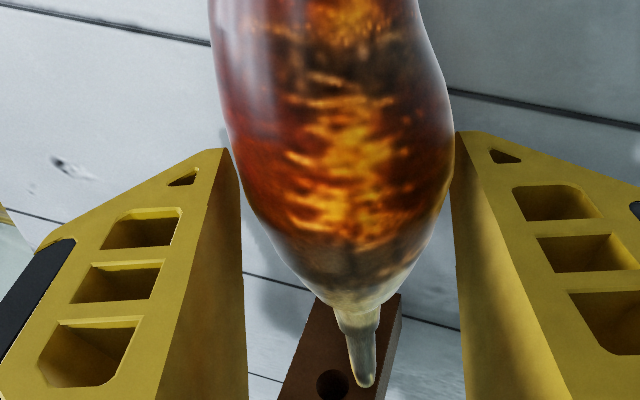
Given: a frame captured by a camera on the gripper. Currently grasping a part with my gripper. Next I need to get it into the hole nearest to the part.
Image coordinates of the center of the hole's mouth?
[332, 385]
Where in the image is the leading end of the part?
[365, 380]
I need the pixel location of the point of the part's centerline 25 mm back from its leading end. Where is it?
[358, 330]
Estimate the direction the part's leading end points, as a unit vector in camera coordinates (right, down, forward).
[0.13, 0.76, 0.63]
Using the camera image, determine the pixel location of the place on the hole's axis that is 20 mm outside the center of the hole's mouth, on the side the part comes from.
[324, 353]
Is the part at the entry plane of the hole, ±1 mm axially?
Yes
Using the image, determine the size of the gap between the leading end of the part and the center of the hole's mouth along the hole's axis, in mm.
1
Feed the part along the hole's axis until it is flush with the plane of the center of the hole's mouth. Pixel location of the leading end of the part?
[365, 381]
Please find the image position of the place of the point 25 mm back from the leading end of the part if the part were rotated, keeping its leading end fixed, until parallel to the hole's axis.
[359, 338]
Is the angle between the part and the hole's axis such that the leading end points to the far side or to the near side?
Near side
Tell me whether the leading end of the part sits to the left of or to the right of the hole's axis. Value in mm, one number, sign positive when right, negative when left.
+10
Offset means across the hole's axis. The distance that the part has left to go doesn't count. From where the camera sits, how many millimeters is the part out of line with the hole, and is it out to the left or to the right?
10 mm, to the right
